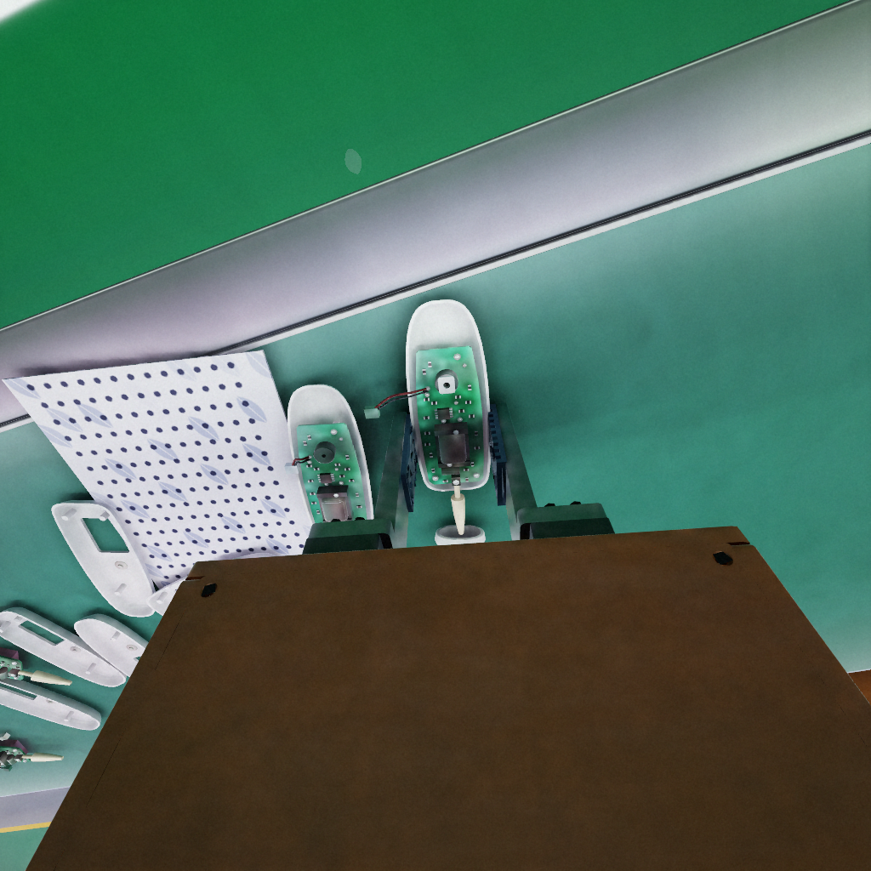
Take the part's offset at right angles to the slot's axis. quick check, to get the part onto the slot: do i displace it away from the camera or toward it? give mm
away from the camera, 2 mm

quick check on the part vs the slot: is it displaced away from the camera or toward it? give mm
toward the camera, 2 mm

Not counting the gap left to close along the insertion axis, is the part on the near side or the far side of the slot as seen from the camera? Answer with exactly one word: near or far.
near

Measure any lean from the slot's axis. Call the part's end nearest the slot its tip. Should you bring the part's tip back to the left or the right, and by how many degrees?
The left, 5°

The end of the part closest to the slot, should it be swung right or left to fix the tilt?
It should be swung left.

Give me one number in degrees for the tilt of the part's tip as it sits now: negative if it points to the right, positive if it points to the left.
-5°
